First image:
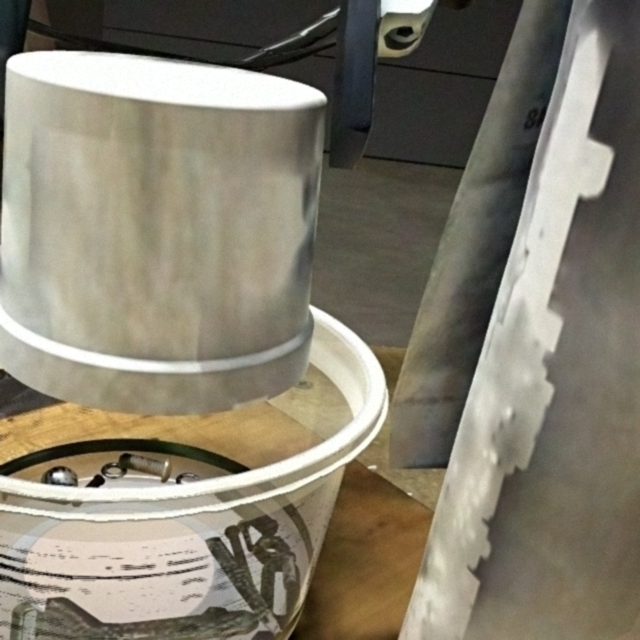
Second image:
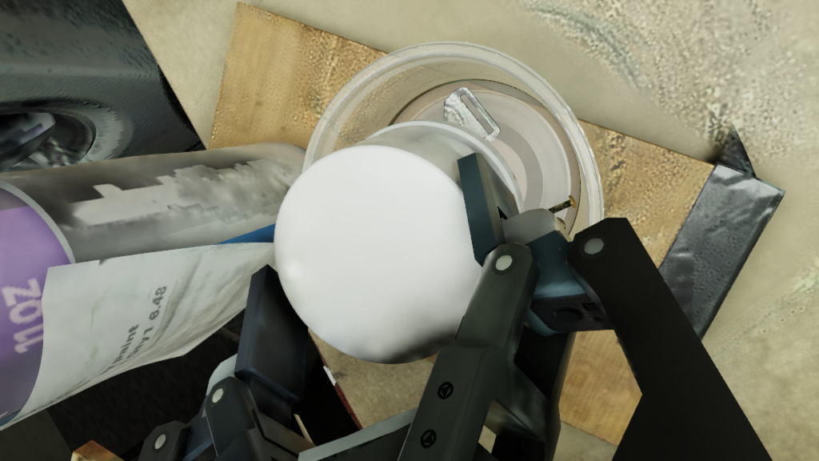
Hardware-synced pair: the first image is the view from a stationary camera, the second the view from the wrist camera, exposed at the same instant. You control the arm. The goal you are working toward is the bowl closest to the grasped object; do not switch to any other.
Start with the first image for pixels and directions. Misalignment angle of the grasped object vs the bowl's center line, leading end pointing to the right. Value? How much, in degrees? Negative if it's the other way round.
0

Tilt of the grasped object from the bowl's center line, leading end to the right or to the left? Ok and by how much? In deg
0 deg

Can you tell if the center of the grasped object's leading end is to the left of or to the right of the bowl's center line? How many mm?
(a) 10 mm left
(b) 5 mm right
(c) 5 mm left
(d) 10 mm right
b

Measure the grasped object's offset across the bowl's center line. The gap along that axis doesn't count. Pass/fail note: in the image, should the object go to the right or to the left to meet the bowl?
To the left

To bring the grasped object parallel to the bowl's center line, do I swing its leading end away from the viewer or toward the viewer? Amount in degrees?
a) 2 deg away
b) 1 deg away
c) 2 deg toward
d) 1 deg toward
a

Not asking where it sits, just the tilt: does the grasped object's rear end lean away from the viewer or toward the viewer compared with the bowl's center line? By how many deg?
Away, 2 deg

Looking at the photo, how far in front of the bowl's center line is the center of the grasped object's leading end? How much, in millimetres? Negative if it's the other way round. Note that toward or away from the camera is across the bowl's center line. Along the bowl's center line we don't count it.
0

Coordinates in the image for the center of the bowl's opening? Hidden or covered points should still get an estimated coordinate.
(133, 350)

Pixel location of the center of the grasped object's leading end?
(156, 341)

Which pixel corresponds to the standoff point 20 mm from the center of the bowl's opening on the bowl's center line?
(138, 268)

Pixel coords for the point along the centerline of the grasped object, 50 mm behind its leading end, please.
(171, 120)

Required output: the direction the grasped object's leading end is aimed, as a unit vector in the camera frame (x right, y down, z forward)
[-0.13, 0.92, 0.36]

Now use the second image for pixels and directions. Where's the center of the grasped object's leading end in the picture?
(428, 216)

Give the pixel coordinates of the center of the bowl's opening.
(439, 206)

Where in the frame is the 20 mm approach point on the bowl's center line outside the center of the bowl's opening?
(424, 216)

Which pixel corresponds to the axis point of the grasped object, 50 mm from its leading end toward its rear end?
(384, 251)

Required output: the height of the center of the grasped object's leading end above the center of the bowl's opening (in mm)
2 mm

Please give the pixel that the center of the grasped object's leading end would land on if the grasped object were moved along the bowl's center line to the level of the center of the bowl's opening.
(430, 214)

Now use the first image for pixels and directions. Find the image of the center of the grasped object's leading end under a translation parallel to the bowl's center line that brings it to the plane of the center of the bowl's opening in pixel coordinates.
(155, 350)

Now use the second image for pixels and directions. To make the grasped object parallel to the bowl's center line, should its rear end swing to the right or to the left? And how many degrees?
Left, 1 deg

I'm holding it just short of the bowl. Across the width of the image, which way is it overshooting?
To the left.

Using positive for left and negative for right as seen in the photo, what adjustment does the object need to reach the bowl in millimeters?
-4 mm

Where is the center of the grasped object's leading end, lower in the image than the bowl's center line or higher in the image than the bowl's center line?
Lower

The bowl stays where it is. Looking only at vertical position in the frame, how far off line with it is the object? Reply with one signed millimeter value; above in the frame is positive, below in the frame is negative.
-3 mm
